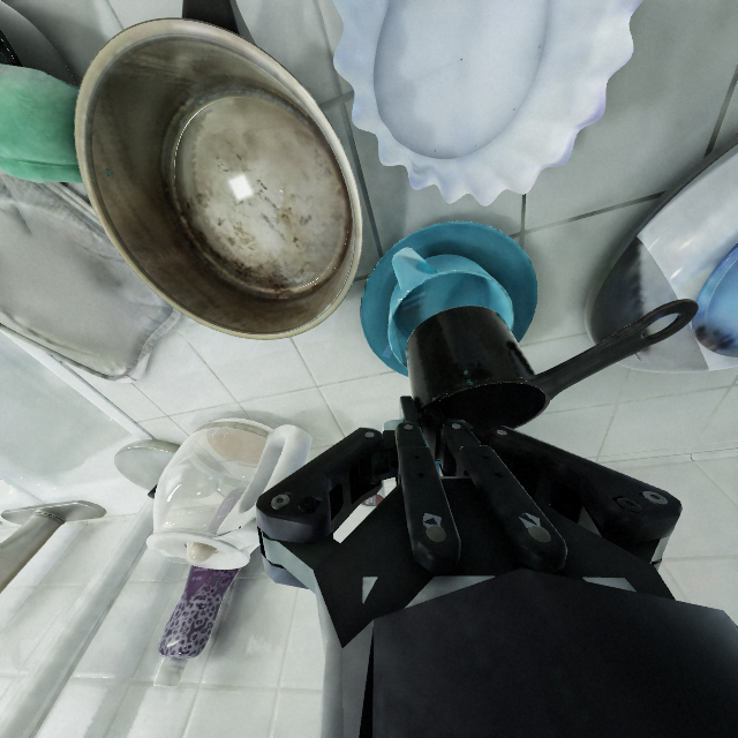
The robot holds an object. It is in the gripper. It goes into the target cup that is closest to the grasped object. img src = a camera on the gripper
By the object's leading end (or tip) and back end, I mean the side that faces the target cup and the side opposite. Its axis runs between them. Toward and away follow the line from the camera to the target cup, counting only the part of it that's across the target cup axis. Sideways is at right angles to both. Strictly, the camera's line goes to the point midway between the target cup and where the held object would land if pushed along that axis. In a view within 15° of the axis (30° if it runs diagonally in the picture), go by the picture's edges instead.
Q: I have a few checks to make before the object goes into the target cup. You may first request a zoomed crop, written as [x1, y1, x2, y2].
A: [310, 200, 560, 450]
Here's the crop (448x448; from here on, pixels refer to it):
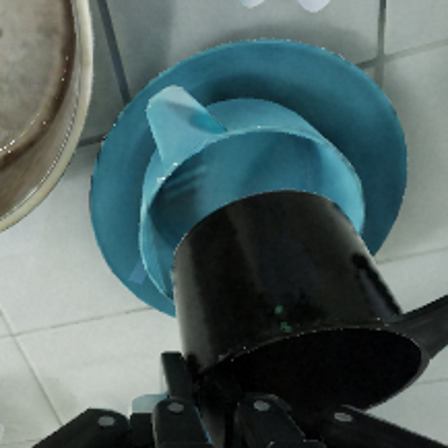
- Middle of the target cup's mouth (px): (249, 237)
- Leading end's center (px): (256, 253)
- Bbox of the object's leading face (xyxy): [172, 186, 344, 304]
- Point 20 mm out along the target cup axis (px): (258, 263)
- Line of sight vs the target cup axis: 33.3°
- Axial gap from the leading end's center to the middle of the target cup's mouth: 14.8 mm
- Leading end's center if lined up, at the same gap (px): (256, 256)
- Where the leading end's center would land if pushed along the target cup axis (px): (249, 234)
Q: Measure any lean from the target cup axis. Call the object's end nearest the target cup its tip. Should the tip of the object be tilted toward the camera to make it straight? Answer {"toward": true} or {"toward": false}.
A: {"toward": false}
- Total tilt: 16.2°
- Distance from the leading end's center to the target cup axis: 1.3 mm
